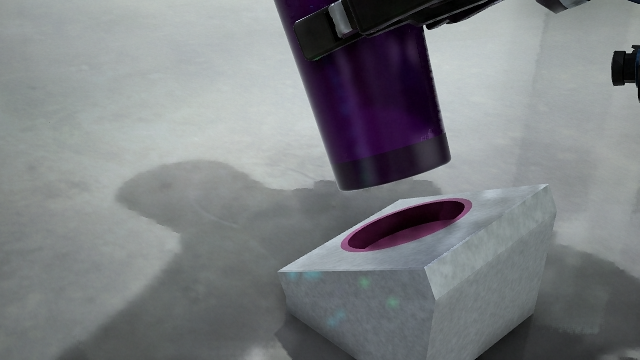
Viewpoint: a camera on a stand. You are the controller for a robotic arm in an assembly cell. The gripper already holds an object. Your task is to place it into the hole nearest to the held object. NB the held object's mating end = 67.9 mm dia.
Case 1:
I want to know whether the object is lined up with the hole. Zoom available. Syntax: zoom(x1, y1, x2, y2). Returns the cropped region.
zoom(240, 10, 590, 360)
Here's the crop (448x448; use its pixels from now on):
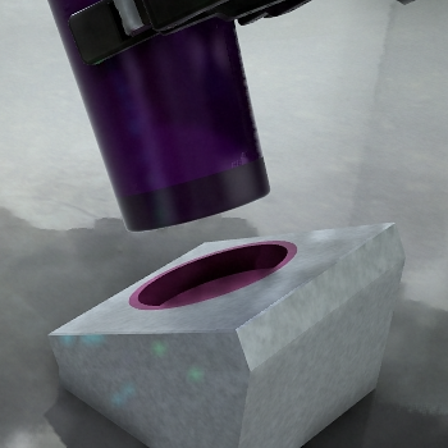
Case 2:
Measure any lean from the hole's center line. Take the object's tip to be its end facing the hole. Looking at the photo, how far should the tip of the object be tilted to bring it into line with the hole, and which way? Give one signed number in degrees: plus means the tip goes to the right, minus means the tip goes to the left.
3°
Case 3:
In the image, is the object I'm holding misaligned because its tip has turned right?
No
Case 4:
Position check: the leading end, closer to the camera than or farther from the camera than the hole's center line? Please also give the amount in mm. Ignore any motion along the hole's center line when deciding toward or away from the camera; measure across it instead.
Hard to tell from this view: probably between 1.0 mm closer and 9.0 mm farther. A closer look or another angle would help.
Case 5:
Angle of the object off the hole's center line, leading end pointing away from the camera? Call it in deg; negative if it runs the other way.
-6
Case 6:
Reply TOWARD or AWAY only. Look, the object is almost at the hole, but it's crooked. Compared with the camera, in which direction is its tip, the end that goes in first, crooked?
TOWARD
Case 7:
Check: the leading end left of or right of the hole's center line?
right
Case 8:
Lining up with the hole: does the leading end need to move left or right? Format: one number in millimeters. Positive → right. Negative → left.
-3.2
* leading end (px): [198, 212]
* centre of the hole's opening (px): [211, 273]
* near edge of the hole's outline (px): [218, 293]
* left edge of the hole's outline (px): [137, 298]
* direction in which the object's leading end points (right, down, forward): [0.27, 0.96, 0.07]
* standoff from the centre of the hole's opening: 28.4 mm
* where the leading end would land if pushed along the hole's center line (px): [218, 271]
